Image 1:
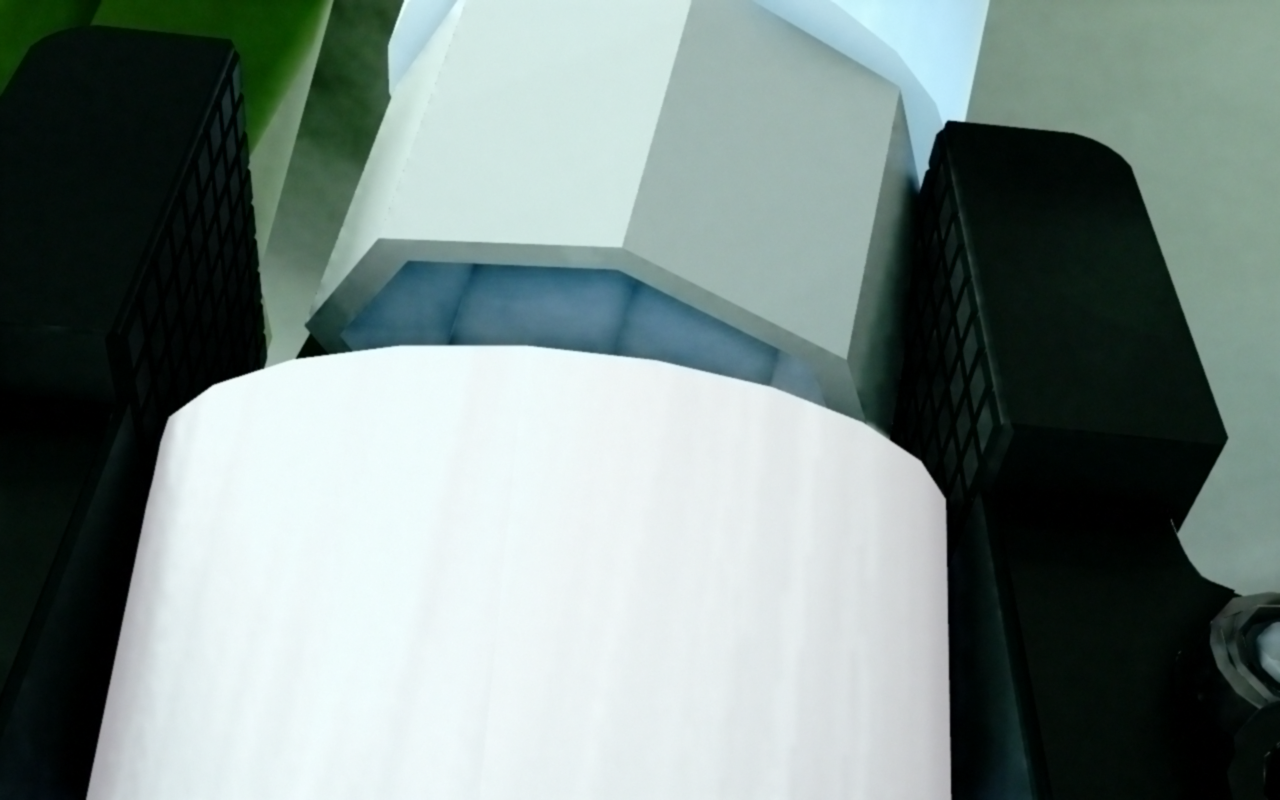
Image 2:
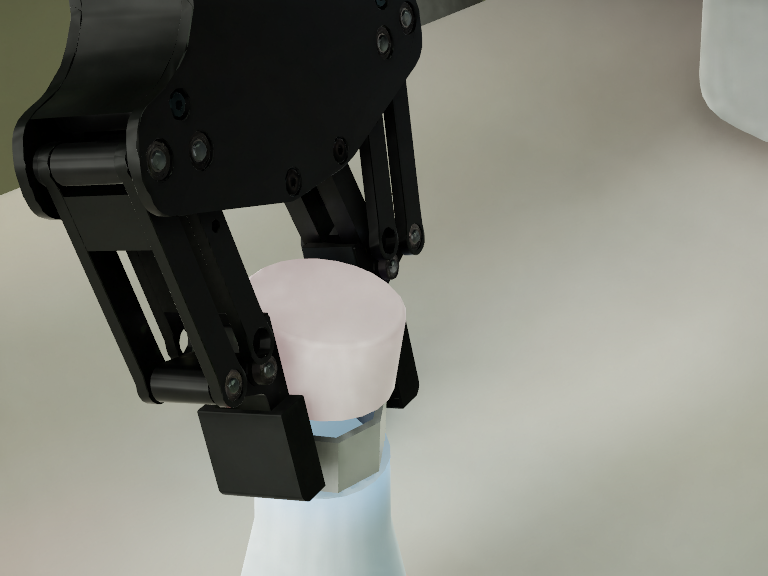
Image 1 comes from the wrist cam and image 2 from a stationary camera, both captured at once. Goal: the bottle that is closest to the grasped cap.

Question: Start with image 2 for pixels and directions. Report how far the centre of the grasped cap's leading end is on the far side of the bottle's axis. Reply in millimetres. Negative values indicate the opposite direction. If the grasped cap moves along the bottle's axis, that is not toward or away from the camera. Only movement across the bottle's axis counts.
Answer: 0.6

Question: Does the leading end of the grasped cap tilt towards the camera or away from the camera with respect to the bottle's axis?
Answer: towards

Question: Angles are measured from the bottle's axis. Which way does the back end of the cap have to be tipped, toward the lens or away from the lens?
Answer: Toward the lens

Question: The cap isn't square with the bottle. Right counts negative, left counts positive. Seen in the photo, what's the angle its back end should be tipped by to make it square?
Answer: 7°

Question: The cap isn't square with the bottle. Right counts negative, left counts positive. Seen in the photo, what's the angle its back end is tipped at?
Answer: -7°
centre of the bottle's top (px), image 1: (594, 401)
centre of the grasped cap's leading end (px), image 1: (554, 510)
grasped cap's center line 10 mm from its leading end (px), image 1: (530, 770)
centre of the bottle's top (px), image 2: (322, 397)
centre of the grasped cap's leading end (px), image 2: (314, 372)
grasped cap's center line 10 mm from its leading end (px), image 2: (320, 327)
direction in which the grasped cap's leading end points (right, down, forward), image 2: [-0.14, 0.85, 0.51]
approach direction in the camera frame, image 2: [-0.02, 0.78, 0.62]
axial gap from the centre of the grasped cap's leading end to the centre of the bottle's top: 5.7 mm
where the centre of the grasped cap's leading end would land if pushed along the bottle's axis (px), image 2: (314, 395)
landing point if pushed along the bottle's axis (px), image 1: (590, 382)
